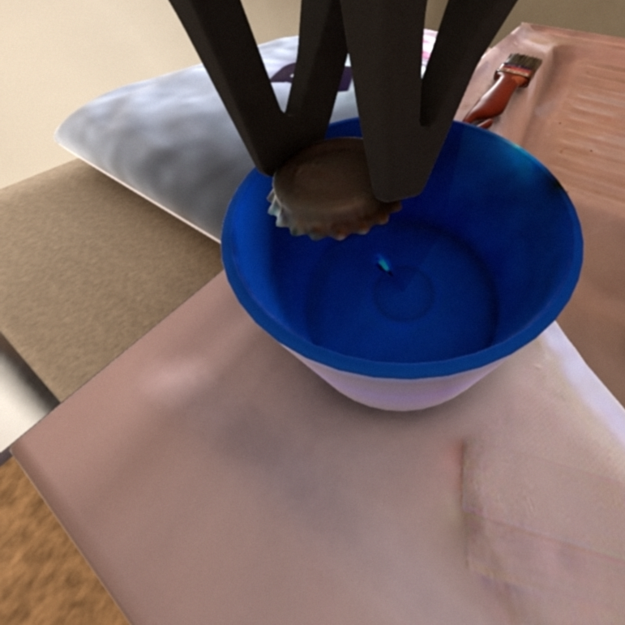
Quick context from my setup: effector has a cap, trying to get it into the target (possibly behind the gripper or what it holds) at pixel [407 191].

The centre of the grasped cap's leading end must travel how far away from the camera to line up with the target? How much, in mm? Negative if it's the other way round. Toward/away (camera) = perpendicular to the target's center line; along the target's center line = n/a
6.5
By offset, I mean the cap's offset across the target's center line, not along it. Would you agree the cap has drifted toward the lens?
Yes
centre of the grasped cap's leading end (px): [341, 186]
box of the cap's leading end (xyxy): [267, 147, 410, 240]
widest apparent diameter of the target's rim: 341 px
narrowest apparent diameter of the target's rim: 244 px
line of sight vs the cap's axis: 51 degrees
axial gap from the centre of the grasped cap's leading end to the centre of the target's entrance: 8.6 mm
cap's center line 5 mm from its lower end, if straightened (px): [337, 169]
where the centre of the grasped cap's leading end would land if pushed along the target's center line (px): [345, 211]
